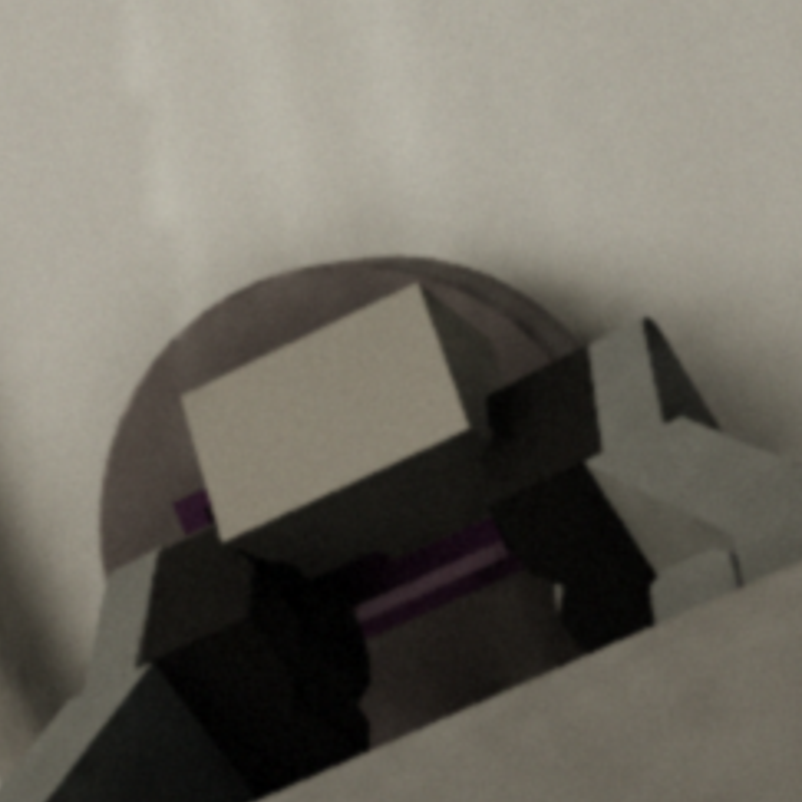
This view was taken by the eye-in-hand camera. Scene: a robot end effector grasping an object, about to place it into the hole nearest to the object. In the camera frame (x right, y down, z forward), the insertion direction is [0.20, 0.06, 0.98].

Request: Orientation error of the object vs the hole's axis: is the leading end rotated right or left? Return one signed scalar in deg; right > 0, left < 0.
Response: 14
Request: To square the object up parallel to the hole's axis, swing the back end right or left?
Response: right
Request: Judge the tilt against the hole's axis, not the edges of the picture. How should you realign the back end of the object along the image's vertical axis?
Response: Tilt it down
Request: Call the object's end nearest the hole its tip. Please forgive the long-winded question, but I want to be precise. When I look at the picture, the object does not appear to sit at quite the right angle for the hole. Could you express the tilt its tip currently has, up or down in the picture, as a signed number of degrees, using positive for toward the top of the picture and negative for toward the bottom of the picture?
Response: -19°
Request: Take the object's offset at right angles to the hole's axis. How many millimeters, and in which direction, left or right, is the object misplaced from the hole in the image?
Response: 9 mm, right
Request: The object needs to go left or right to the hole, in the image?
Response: Left
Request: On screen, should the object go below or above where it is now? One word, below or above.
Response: below
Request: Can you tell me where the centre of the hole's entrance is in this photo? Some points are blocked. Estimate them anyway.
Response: (354, 531)
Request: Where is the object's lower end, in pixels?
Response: (445, 485)
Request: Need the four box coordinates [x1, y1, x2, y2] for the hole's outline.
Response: [203, 399, 509, 662]
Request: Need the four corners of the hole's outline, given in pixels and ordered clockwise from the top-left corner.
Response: (203, 508), (437, 399), (509, 555), (272, 662)
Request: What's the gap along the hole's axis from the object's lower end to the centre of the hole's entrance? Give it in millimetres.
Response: Unclear when looking along the axis: roughly 0 to 16 mm. A side view would settle it.
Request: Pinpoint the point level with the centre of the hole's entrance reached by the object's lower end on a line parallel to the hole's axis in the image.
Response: (457, 475)
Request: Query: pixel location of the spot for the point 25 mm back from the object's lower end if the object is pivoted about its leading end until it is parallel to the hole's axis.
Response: (398, 529)
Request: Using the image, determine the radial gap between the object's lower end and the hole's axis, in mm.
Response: 11 mm
